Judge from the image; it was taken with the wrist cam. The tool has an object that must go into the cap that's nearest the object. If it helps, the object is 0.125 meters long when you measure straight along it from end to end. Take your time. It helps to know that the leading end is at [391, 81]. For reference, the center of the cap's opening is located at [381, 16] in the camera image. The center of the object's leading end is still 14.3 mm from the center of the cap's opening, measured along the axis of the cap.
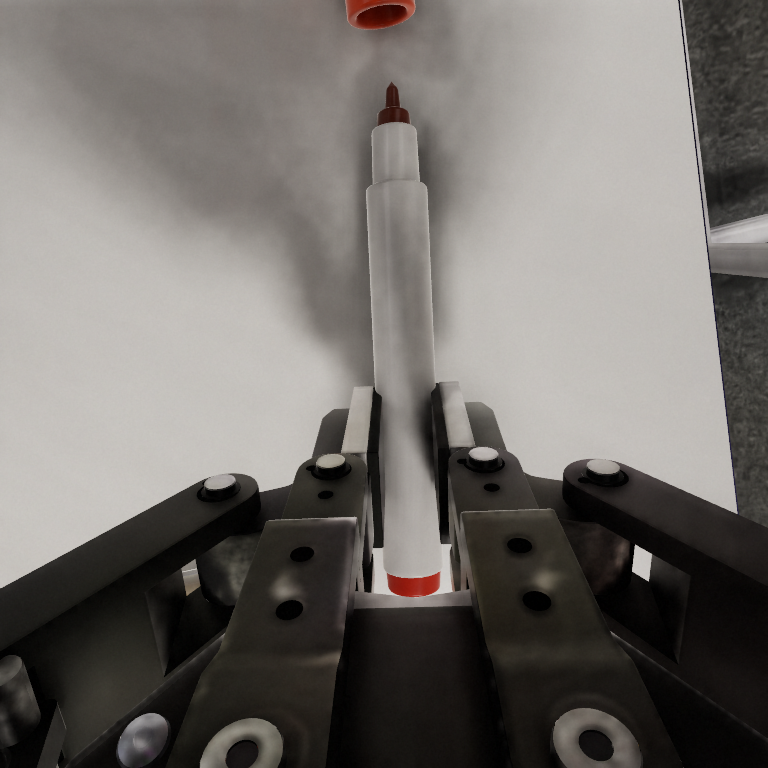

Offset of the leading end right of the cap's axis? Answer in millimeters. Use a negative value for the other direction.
0
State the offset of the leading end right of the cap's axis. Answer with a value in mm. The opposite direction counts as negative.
0
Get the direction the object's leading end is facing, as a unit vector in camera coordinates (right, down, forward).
[-0.05, -1.00, -0.03]
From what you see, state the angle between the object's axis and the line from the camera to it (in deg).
63.2°
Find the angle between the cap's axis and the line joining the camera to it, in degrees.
70.9°
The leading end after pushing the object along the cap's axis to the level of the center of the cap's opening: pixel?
[383, 15]
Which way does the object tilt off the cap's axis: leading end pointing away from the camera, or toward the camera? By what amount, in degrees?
Away, 12.8°
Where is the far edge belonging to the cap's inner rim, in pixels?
[382, 25]
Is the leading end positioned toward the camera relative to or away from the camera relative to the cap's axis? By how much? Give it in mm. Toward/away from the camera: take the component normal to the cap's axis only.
0 mm
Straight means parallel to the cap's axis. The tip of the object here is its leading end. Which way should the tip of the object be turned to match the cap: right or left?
Left
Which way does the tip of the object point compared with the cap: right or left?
Right
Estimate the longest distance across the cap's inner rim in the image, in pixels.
50 px
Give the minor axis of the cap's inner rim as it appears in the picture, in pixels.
19 px
